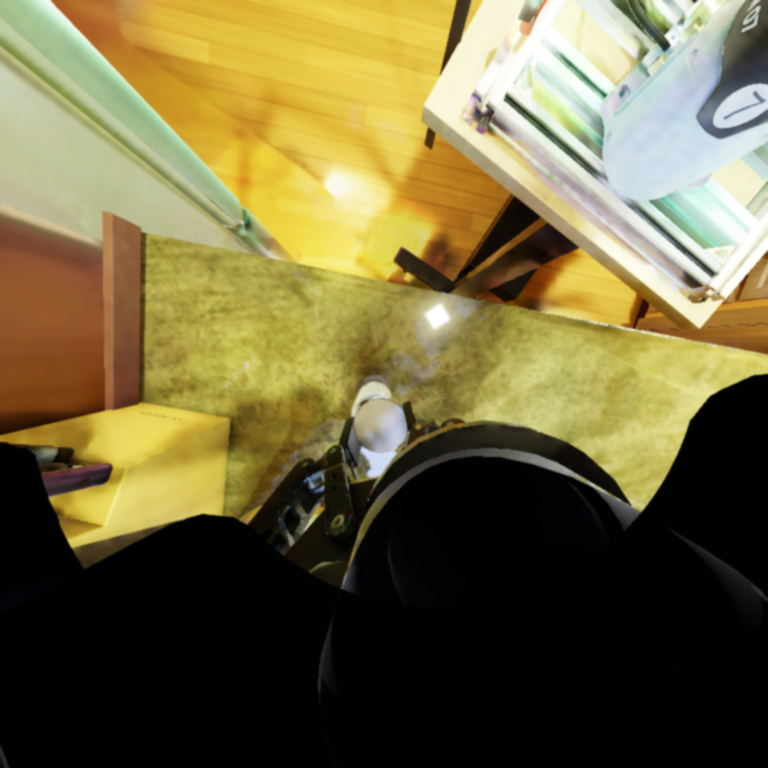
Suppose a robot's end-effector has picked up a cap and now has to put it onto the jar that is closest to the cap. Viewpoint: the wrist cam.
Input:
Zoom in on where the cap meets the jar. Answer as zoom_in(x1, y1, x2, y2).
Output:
zoom_in(310, 360, 430, 480)
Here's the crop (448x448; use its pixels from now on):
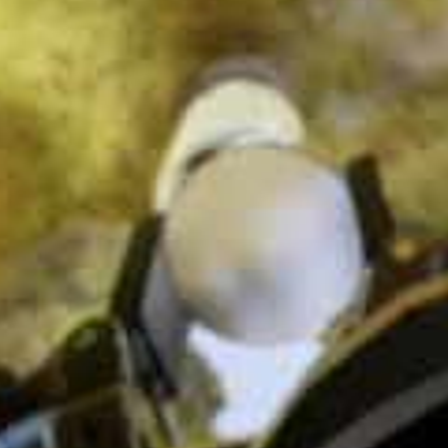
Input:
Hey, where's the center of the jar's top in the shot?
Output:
[234, 216]
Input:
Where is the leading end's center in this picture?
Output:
[271, 234]
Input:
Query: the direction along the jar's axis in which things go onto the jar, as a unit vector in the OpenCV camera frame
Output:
[-0.03, -0.16, 0.99]
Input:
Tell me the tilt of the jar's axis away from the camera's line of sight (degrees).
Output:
18
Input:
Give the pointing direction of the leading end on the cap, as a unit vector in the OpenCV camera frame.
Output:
[0.14, -0.02, 0.99]
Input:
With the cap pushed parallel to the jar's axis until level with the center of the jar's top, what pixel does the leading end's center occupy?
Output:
[269, 215]
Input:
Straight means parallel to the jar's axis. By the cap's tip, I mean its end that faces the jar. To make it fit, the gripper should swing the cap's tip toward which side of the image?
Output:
Left
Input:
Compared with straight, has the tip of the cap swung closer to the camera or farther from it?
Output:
farther
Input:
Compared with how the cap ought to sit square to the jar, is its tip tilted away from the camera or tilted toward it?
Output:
Away from the camera
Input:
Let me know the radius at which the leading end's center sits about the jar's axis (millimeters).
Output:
9
